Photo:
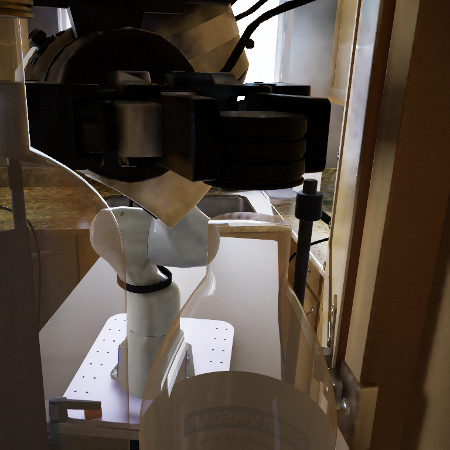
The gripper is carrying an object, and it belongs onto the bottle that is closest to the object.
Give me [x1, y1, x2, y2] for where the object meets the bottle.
[140, 90, 350, 300]
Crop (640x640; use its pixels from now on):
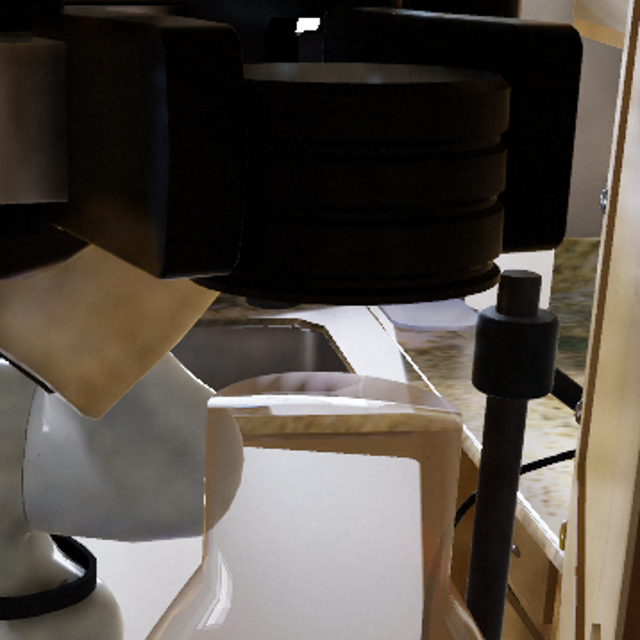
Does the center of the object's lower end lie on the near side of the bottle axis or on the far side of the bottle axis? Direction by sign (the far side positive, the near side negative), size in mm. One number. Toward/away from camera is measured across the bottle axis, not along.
-0.1
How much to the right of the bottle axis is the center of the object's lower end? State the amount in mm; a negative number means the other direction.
-0.2
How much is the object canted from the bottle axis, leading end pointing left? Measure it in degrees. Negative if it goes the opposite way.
-2
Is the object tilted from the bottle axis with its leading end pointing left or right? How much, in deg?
2 degrees right
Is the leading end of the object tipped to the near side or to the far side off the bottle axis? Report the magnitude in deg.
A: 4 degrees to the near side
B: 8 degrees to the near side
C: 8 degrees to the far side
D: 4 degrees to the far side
A
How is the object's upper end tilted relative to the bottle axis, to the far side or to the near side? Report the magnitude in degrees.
4 degrees to the far side
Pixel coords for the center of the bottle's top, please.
(335, 411)
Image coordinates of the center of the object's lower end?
(341, 275)
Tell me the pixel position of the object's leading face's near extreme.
(339, 307)
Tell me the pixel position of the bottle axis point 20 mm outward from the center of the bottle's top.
(347, 210)
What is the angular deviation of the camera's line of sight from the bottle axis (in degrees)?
71
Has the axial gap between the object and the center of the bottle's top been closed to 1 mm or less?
no
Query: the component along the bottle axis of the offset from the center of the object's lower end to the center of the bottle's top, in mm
13.8
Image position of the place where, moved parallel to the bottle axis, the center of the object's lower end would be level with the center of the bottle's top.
(333, 412)
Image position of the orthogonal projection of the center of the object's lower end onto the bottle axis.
(343, 275)
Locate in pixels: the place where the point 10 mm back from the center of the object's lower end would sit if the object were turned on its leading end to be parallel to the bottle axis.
(348, 170)
